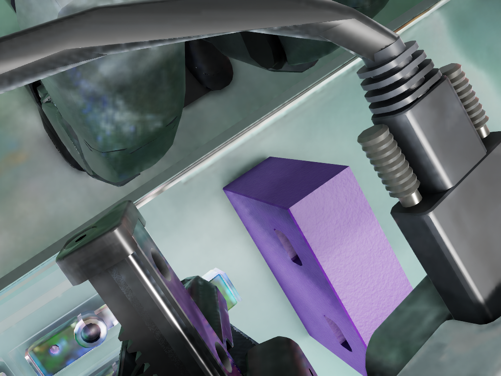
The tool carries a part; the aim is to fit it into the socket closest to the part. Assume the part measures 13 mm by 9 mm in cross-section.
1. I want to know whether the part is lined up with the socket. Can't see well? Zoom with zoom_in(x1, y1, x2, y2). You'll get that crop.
zoom_in(190, 180, 330, 320)
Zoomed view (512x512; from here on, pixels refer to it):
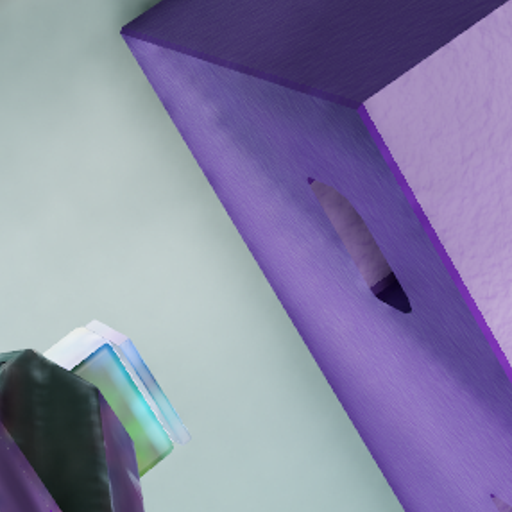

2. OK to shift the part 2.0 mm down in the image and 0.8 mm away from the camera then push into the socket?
No. Swing the part's rear end 2.8° up in the image and 4.3° away from the camera, pivoting on its leading end. Roll it 2.6° counterclockwise, as seen from its rear end. Then make that move, and slide it straight in.

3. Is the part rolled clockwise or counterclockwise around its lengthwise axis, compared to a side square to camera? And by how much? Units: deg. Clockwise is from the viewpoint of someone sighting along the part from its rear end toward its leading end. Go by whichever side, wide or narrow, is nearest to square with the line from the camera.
clockwise, 25.5°
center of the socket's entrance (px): (361, 247)
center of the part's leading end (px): (143, 377)
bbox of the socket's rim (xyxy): [306, 178, 411, 313]
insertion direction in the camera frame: [0.80, -0.54, 0.24]
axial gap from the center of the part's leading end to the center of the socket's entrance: 23.6 mm
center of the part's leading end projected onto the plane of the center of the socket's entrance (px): (351, 229)
